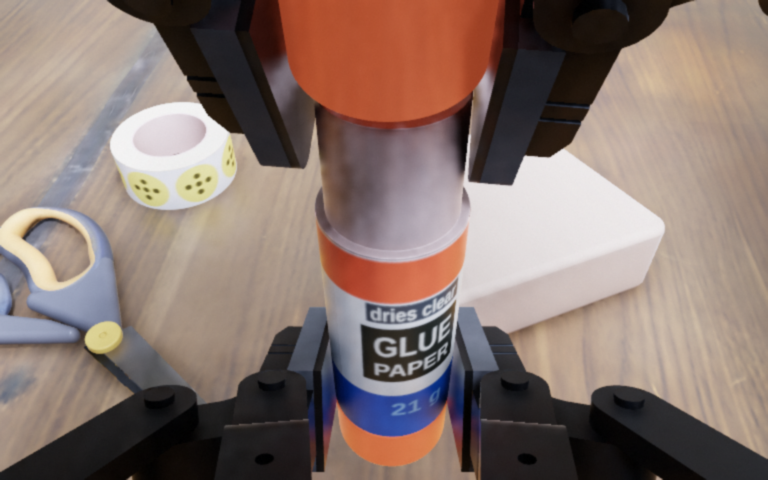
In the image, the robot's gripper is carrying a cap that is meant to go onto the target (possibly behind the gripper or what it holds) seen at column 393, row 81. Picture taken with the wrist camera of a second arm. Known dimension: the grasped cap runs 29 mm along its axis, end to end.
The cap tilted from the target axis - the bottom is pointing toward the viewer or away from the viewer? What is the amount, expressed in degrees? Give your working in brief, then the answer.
If it were straight, the cap would be seen about 61° from end-on
It's seen about 49° from end-on
Its back end leans 61 - 49 = 12° toward the viewer, so its bottom points away from the viewer
Answer: 12° away

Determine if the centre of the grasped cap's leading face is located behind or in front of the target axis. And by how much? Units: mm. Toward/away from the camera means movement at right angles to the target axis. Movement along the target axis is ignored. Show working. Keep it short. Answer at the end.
Bottom at (388, 47), target at (393, 81)
Gap along the axis ≈ 7.9 mm
Pushed straight on, it lands at (388, 98)
Its miss has a component of 16.5 px toward the viewer
Scale that way ≈ 3.76 px/mm
Offset = 16.5 / 3.76 = 4.4 mm
Answer: 4.4 mm in front

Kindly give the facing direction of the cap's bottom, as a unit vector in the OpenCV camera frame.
[0.00, 0.53, 0.85]

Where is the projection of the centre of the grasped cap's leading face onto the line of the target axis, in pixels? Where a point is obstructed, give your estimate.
(393, 31)
